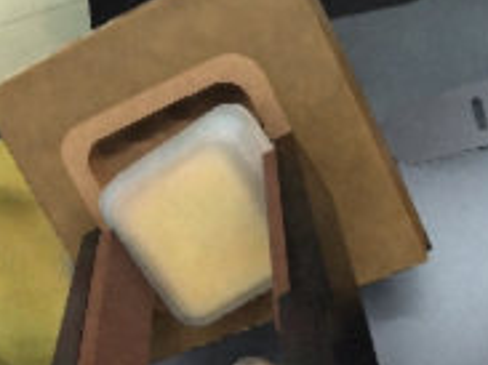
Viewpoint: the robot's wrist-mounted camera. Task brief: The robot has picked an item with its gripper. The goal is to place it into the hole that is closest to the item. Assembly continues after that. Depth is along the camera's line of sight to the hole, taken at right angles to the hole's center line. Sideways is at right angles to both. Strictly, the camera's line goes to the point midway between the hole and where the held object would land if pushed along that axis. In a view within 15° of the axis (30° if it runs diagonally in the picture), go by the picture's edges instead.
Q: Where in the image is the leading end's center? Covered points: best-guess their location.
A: [217, 209]

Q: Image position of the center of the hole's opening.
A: [198, 191]

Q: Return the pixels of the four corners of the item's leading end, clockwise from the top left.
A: [102, 183], [238, 92], [335, 235], [198, 315]

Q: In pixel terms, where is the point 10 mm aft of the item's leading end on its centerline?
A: [208, 225]

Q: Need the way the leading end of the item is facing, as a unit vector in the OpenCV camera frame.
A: [0.16, -0.35, 0.92]

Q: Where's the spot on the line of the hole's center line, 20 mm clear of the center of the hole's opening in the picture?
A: [179, 231]

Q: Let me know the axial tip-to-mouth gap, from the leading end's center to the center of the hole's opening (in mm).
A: 5.4 mm

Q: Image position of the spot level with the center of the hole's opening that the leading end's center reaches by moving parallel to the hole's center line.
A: [221, 199]

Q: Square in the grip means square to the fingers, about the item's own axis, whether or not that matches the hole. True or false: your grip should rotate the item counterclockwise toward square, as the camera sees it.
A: False

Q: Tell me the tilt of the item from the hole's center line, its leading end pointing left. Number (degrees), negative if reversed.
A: -2

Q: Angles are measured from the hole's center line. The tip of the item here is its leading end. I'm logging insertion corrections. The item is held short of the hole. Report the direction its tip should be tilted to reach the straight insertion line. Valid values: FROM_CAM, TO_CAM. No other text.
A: TO_CAM

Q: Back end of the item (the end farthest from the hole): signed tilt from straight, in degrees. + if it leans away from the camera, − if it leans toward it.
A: -4°

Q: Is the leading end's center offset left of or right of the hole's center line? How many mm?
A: Right, 5.0 mm

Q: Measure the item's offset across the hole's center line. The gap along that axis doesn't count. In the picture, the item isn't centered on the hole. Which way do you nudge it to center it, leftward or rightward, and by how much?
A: Leftward, 5.0 mm

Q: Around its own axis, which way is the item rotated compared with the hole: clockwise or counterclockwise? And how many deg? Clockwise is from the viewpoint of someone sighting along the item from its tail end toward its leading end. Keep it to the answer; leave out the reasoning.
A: Counterclockwise, 9 degrees

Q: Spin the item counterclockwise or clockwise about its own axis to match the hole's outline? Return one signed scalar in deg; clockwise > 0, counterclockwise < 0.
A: 9
